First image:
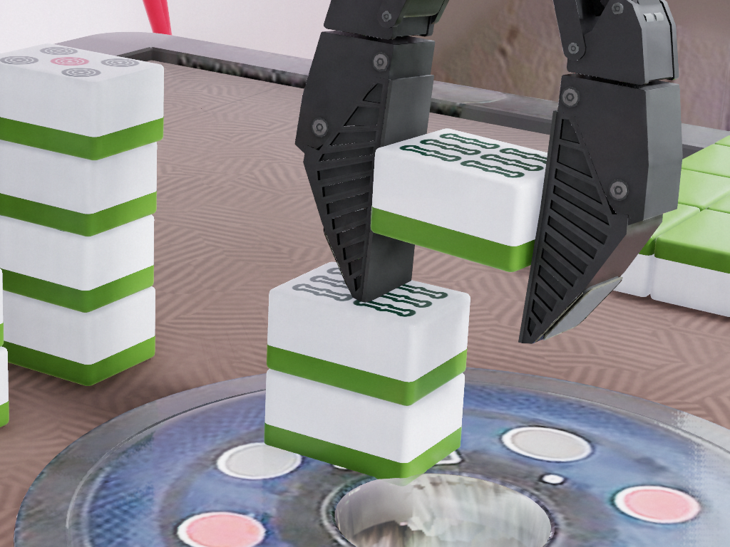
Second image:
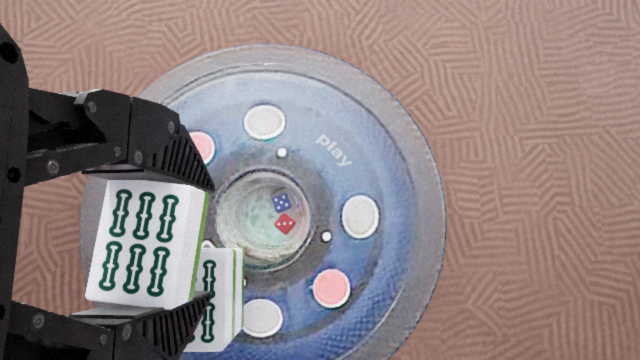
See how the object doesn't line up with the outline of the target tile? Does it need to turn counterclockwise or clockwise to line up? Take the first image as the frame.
counterclockwise
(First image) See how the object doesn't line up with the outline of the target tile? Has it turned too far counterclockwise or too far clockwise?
clockwise
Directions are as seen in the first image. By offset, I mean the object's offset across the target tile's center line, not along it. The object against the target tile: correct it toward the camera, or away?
away
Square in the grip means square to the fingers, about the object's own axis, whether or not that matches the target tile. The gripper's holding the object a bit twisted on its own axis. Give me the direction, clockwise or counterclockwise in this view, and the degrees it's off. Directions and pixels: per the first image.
Clockwise, 7°
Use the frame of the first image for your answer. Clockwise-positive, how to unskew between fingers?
-7°
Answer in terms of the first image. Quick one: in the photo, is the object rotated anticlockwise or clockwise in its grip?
It's rotated clockwise in its grip.
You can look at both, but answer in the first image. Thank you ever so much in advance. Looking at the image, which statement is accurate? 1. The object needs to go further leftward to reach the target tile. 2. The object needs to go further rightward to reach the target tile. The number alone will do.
1
